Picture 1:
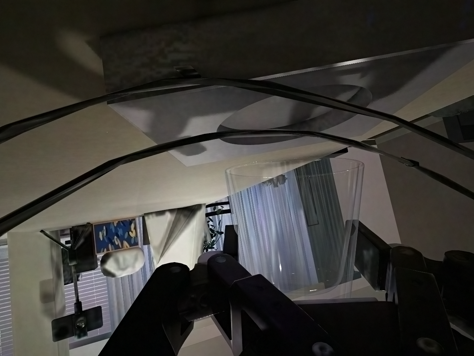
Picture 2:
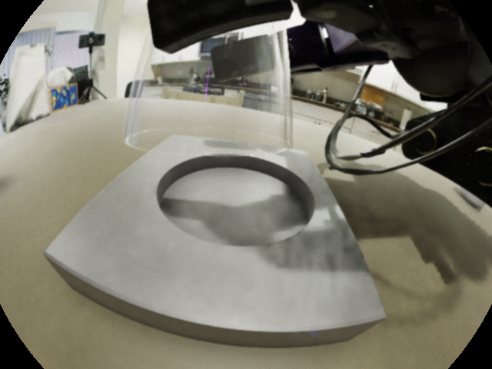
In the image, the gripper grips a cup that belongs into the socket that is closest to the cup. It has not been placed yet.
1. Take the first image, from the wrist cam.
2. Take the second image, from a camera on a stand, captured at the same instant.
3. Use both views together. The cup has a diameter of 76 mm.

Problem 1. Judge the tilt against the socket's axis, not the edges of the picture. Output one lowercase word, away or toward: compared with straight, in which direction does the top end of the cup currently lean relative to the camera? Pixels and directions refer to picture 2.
away

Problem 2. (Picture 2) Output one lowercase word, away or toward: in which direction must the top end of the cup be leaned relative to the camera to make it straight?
toward

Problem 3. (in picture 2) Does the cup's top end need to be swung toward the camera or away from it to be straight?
The top end needs to be swung toward the camera.

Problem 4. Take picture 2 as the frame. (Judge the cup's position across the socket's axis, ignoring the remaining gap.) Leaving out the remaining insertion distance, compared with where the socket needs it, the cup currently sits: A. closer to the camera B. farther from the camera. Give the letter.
B

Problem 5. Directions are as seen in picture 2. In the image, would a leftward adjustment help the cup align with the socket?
No
